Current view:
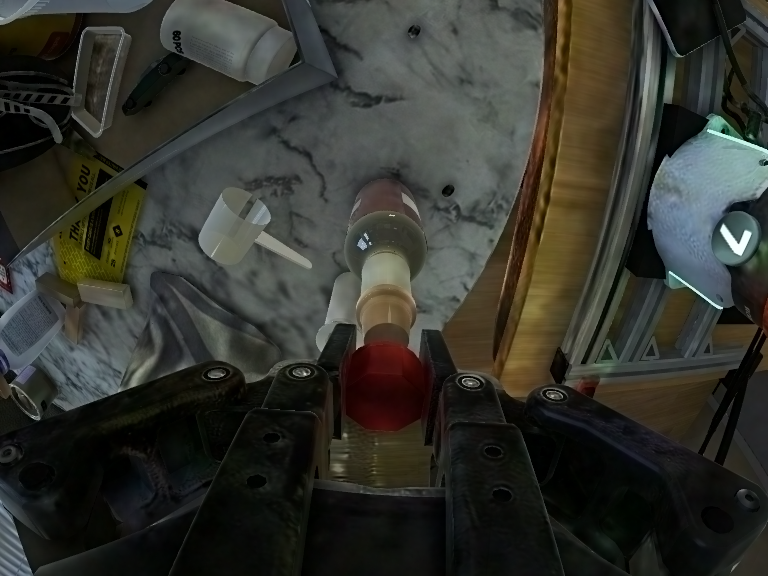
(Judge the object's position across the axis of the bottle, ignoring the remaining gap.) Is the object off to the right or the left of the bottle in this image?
The left

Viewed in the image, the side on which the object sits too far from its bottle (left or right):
Left

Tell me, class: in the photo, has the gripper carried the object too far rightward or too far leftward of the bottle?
It has carried it too far leftward.

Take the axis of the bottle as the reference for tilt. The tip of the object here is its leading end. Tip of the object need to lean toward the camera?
Yes

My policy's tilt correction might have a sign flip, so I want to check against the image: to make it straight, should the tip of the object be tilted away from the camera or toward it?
The tip should be tilted toward the camera.

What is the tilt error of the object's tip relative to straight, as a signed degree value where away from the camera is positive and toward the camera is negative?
+3.4°

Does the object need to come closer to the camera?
No.

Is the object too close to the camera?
Yes.

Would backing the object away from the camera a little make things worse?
No
